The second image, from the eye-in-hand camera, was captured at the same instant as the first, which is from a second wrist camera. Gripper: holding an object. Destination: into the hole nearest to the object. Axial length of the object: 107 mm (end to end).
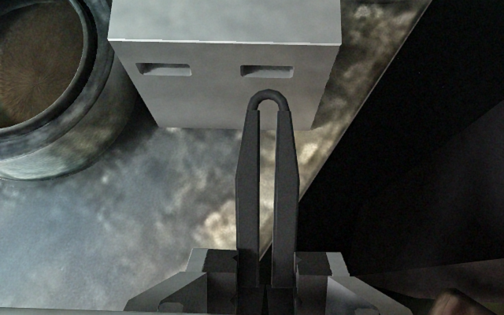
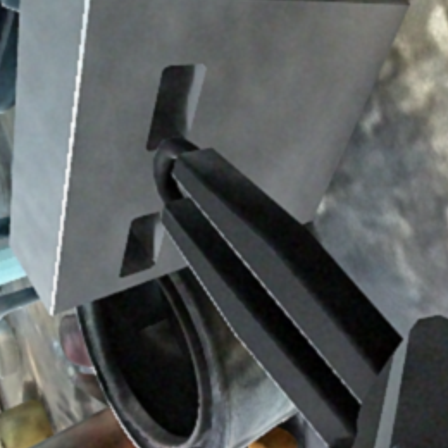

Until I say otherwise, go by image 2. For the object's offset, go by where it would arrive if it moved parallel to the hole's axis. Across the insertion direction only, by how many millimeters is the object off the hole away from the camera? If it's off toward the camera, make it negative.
-7.9 mm
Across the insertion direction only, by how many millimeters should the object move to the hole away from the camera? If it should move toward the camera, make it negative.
+7.9 mm
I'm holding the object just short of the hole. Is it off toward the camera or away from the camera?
It's off toward the camera.
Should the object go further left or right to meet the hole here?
right
